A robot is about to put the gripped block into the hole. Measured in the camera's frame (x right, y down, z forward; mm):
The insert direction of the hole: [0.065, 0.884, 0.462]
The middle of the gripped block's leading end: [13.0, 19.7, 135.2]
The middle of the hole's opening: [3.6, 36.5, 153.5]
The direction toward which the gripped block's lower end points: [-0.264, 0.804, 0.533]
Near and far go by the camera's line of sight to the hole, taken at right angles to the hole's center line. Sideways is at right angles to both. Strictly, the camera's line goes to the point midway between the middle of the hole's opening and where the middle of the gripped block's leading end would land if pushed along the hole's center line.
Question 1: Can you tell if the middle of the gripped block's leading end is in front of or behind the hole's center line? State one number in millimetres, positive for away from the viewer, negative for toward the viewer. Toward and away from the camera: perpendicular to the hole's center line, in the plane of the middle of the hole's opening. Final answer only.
-8
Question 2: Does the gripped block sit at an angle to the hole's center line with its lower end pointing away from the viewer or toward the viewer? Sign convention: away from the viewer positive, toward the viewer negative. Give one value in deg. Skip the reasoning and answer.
6
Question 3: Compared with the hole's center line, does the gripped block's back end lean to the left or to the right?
Right
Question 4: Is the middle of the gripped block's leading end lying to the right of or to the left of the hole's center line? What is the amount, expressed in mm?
Right, 11 mm
